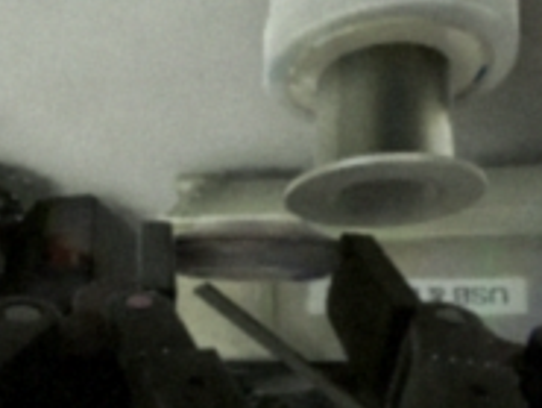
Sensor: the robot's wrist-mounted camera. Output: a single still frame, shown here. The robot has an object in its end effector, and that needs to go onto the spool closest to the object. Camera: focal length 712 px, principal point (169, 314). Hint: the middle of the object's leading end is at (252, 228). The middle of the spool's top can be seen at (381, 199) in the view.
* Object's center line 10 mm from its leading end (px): (251, 270)
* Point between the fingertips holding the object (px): (252, 264)
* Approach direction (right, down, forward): [0.06, -0.98, 0.19]
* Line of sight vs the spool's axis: 70 degrees
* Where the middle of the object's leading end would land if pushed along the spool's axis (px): (253, 206)
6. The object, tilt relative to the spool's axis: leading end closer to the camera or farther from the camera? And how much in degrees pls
9 degrees closer
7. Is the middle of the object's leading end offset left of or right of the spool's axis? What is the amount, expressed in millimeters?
29.4 mm left
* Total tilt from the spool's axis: 9 degrees
